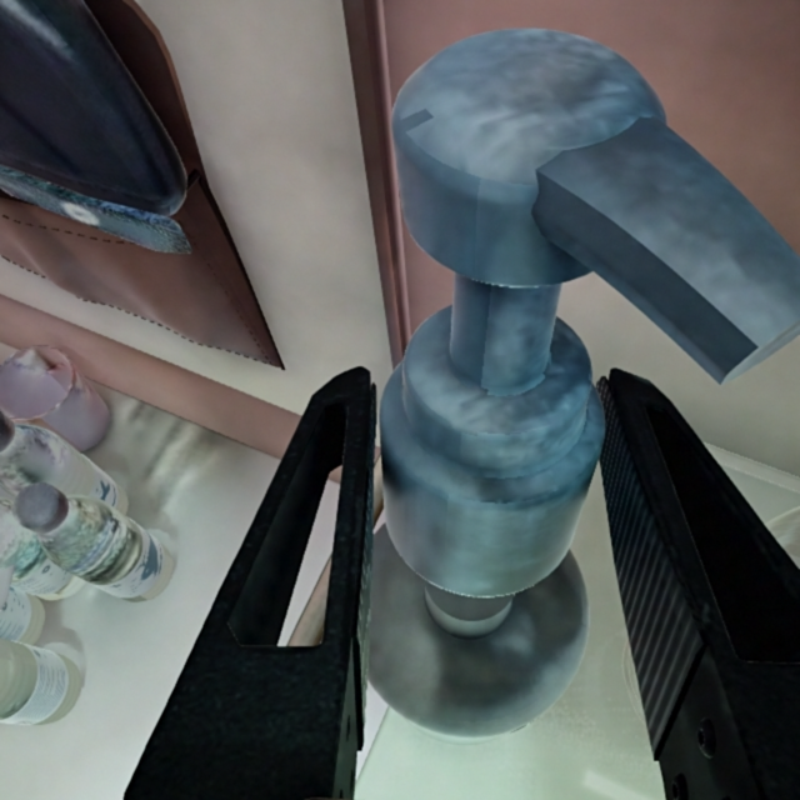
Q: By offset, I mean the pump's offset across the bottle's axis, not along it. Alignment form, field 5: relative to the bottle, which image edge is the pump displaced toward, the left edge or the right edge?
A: Left edge
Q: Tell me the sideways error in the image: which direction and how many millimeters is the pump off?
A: Left, 0.8 mm
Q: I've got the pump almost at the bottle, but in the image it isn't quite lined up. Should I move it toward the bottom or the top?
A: top
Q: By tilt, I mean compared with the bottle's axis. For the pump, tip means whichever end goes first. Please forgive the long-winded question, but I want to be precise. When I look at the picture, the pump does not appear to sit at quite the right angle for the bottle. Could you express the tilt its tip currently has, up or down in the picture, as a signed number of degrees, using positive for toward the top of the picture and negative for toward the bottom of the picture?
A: -14°
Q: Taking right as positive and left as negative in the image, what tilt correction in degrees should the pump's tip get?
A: 2°
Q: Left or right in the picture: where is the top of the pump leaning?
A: Right
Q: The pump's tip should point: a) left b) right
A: b
